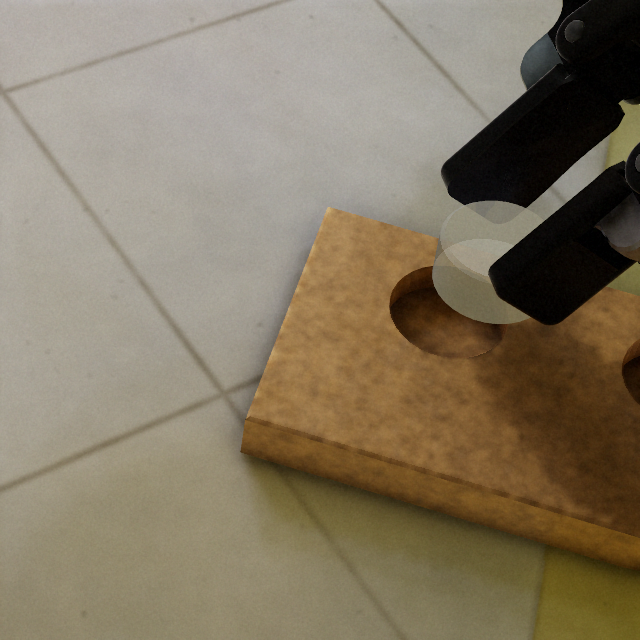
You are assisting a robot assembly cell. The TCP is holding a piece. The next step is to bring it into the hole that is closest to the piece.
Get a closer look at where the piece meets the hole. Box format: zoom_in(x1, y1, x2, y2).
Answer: zoom_in(290, 100, 640, 450)
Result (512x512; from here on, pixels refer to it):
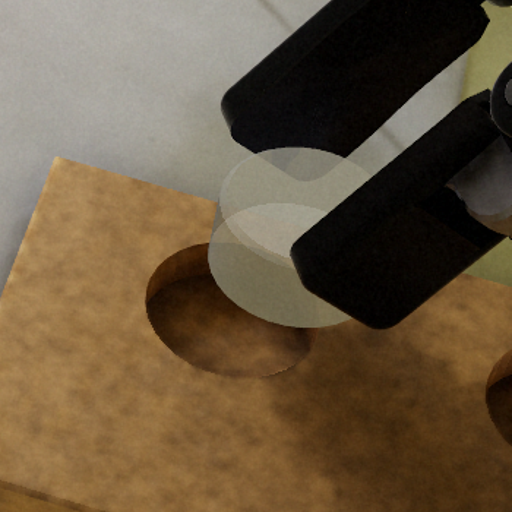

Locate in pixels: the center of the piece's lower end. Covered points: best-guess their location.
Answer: [294, 264]

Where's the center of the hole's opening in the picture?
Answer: [232, 308]

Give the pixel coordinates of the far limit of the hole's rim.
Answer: [250, 246]

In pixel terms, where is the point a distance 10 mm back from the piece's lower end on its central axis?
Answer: [305, 218]

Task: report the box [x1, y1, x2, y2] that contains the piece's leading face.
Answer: [208, 203, 380, 327]

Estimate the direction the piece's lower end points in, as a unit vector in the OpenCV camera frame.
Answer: [-0.10, 0.68, 0.72]

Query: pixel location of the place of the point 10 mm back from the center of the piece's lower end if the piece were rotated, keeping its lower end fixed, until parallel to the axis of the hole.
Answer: [307, 220]

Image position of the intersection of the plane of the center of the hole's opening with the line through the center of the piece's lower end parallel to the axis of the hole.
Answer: [282, 303]

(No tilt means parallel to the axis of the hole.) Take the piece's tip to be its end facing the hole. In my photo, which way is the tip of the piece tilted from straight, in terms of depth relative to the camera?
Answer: Toward the camera

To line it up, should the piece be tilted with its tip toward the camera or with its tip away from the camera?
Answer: Tilt it 3° with its tip away from the camera.

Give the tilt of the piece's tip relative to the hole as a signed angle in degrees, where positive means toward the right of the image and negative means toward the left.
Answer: +2°

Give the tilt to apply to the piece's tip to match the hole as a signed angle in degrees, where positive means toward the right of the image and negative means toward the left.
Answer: -2°

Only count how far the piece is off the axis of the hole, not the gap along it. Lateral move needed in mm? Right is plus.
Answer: -7.3 mm

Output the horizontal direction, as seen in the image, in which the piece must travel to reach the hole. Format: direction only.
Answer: left

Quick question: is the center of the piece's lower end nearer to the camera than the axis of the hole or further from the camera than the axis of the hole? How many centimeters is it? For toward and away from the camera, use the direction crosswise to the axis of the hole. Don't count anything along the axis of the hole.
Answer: Further, 0.39 cm

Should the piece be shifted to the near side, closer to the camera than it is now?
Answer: Yes
